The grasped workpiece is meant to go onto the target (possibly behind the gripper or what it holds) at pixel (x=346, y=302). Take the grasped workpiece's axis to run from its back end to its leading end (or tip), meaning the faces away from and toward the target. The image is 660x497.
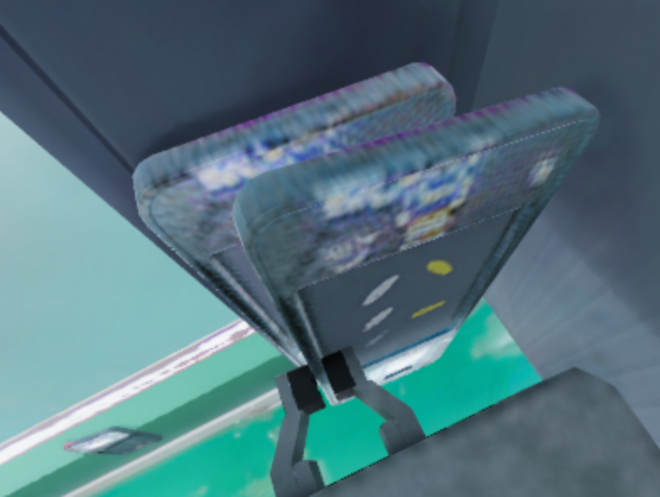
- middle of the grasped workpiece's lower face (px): (389, 317)
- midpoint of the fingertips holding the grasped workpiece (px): (314, 361)
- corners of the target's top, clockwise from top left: (111, 197), (467, 68), (409, 330), (308, 376)
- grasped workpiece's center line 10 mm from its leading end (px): (399, 334)
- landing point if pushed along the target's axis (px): (373, 287)
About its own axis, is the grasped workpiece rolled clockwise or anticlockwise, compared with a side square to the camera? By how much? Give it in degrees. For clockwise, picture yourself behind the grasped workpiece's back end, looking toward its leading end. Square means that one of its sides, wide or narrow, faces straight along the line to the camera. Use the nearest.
clockwise, 16°
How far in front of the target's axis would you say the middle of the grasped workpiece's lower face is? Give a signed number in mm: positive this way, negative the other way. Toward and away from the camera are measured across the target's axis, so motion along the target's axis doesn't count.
1.5
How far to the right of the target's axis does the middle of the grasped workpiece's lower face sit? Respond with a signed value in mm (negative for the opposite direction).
15.6
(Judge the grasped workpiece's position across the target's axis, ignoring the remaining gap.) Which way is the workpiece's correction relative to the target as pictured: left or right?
Left
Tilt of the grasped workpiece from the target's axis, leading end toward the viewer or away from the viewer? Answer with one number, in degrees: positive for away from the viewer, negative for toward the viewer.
2
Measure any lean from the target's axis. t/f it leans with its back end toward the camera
true
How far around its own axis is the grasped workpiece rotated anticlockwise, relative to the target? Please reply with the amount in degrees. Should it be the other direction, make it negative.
-4
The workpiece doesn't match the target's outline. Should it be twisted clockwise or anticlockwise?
anticlockwise
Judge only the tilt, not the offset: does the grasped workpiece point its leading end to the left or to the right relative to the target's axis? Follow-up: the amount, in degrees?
0°
